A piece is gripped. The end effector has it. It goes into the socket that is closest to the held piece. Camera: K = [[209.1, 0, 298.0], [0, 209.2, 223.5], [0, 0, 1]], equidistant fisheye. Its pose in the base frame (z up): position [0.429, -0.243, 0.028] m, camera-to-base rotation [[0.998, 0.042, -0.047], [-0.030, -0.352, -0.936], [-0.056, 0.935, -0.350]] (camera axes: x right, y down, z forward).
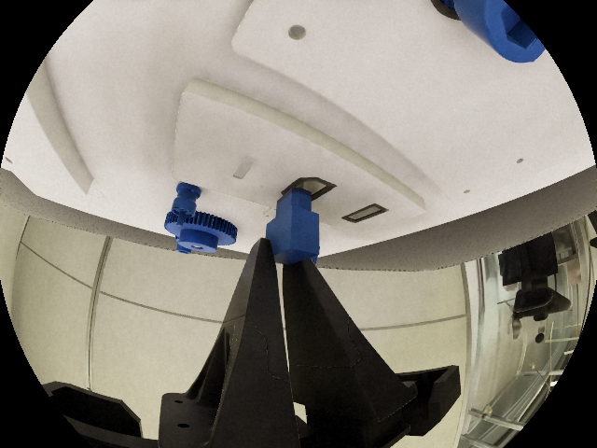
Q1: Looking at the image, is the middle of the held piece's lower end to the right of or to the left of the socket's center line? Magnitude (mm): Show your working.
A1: Leading end at x=292, y=197, socket at x=305, y=191
Gap along the axis ≈ 2.1 mm
Pushed straight in, it lands at x=292, y=193
Its miss has a component of 12.6 px to the left
Scale that way ≈ 2.38 px/mm
Offset = 12.6 / 2.38 = 5.3 mm
Answer: 5.3 mm left
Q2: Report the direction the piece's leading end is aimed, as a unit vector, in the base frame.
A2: [-0.03, -0.06, -1.00]
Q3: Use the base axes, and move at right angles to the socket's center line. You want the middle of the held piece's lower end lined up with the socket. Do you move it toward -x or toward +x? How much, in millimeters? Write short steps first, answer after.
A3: Move to the right ≈ 5.3 mm, along [1.00, -0.06, 0.00]
Move further from the camera ≈ -2.4 mm, along [-0.06, -1.00, 0.00]
x: 5.3 × 1.0 + -2.4 × -0.06 = 5.4 mm
Answer: 5.4 mm +x
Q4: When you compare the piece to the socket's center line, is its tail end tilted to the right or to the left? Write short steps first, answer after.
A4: Leading end at x=292, y=197
20 mm back along its center line: x=290, y=242
If it were straight, that would be at x=288, y=243
The difference has a component of 1.4 px to the right
At about 2.6 px/mm, that's 1.4 / 2.6 = 0.5 mm
Its tail end leans asin(0.5 / 20) = 1° that way, so its leading end points to the left
Answer: Right
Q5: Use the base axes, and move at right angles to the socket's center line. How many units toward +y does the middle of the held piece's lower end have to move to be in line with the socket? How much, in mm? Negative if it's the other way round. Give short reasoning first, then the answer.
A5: Move to the right ≈ 5.3 mm, along [1.00, -0.06, 0.00]
Move further from the camera ≈ -2.4 mm, along [-0.06, -1.00, 0.00]
y: 5.3 × -0.06 + -2.4 × -1.0 = 2.1 mm
Answer: 2.1
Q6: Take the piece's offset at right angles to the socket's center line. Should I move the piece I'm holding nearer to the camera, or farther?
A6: I should move it nearer.
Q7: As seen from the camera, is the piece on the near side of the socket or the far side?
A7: far
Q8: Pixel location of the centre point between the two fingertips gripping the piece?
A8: x=281, y=245
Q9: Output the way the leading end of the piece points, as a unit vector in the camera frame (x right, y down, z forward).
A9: [0.03, -0.91, 0.40]
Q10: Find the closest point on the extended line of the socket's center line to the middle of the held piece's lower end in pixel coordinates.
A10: x=305, y=195
